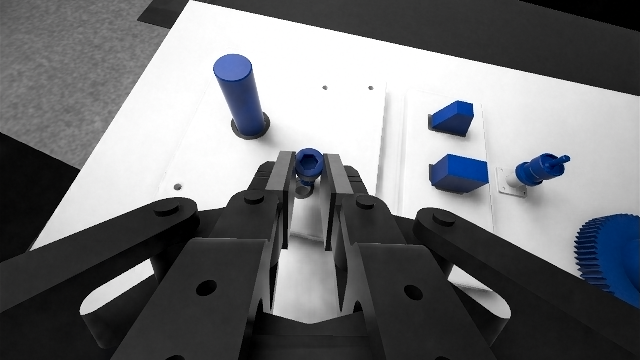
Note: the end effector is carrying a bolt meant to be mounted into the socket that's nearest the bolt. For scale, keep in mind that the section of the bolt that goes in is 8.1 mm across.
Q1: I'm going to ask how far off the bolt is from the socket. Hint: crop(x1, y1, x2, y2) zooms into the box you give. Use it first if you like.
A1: crop(260, 130, 360, 230)
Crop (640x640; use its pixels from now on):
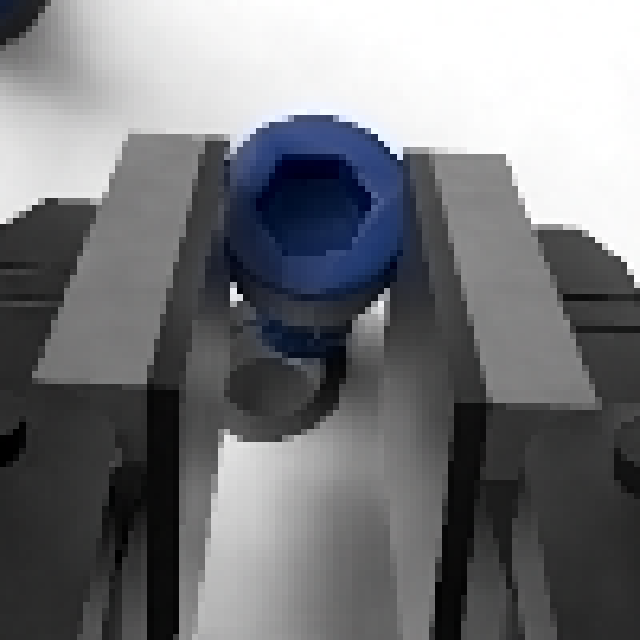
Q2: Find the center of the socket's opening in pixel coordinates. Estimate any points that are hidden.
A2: (270, 366)
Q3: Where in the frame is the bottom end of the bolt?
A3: (304, 314)
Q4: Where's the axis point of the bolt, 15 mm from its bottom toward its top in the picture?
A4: (309, 263)
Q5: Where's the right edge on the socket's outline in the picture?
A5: (323, 370)
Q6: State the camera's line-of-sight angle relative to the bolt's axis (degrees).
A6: 15
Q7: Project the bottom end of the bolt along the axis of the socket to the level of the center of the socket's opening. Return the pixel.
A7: (304, 323)
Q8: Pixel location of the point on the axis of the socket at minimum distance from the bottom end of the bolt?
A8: (270, 359)
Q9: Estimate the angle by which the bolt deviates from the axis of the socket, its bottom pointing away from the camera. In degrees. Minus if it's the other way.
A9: 7
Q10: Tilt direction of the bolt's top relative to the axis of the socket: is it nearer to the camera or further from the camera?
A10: nearer
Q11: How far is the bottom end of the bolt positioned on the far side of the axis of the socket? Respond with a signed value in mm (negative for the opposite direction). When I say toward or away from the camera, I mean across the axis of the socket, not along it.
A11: 4
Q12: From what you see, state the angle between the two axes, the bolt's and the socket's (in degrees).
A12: 7
